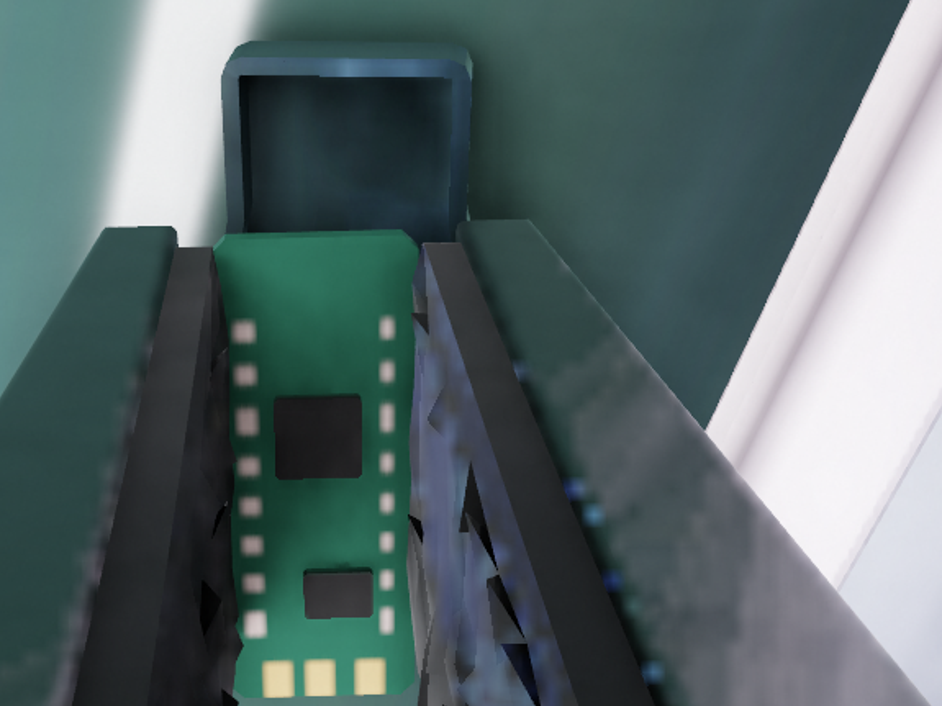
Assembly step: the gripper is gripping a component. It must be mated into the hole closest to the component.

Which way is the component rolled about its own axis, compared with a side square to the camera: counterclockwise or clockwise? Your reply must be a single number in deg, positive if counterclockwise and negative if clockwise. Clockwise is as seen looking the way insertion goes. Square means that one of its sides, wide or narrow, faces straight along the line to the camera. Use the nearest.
-2
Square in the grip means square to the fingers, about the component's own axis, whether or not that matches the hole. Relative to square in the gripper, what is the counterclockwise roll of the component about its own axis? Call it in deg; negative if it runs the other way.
0
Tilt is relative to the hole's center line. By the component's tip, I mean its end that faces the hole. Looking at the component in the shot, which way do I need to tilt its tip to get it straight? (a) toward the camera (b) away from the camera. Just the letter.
a
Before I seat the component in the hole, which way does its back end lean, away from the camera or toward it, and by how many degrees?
Toward the camera, by 8 degrees.
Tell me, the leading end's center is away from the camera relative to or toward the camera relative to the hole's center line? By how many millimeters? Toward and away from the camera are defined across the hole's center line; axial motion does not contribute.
Away, 3.4 mm
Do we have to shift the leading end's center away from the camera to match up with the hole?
No
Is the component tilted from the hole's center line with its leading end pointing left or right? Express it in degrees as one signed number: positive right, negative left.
-7
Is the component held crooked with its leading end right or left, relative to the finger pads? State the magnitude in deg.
0 degrees
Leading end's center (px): [318, 473]
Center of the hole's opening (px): [346, 309]
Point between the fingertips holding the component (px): [319, 442]
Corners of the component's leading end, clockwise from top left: [210, 233], [416, 228], [412, 681], [232, 686]
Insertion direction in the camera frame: [0.13, -0.47, 0.87]
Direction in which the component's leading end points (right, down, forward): [-0.01, -0.38, 0.93]
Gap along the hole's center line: 14.8 mm
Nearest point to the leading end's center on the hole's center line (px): [319, 421]
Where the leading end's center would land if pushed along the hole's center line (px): [345, 355]
